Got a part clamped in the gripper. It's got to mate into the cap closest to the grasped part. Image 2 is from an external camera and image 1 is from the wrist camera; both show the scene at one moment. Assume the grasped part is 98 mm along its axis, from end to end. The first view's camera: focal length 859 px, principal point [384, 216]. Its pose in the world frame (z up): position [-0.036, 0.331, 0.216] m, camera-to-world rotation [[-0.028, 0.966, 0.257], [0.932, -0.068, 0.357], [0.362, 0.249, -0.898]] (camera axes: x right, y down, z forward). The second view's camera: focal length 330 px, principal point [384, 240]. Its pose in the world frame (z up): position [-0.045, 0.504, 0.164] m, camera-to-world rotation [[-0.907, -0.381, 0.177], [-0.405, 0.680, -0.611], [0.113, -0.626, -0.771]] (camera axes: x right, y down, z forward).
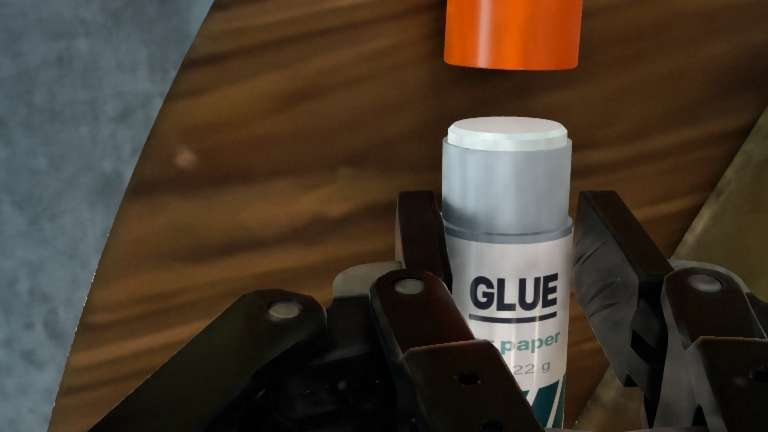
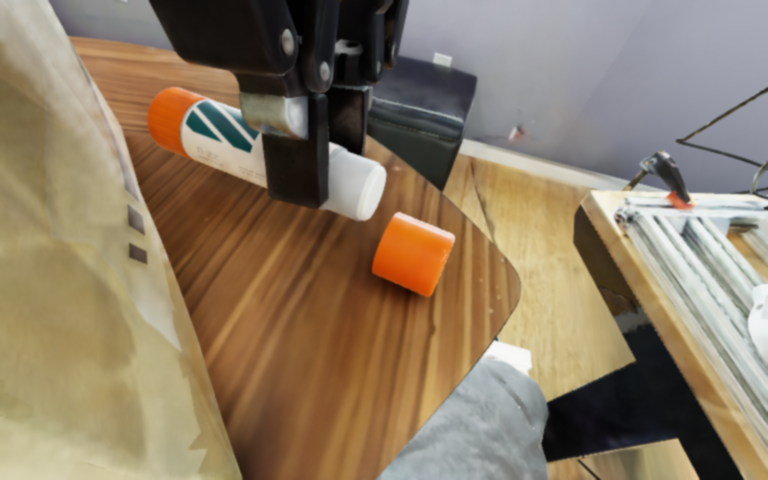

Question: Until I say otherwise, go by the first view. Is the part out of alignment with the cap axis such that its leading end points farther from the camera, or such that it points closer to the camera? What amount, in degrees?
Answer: 1 degree closer

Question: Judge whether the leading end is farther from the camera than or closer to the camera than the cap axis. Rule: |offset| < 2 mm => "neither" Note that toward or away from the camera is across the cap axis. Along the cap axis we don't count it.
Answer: Closer

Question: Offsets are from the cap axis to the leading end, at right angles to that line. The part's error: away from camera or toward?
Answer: Toward the camera.
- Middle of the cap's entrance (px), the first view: [510, 63]
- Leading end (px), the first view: [507, 123]
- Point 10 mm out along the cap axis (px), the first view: [507, 112]
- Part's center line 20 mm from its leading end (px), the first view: [504, 225]
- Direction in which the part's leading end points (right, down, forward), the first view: [-0.01, -0.97, -0.26]
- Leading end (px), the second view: [376, 195]
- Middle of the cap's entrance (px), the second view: [386, 242]
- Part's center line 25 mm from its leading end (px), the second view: [320, 174]
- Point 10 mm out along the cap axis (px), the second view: [364, 233]
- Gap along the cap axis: 0.98 cm
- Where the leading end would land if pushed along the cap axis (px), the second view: [399, 204]
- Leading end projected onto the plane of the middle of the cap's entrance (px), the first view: [510, 71]
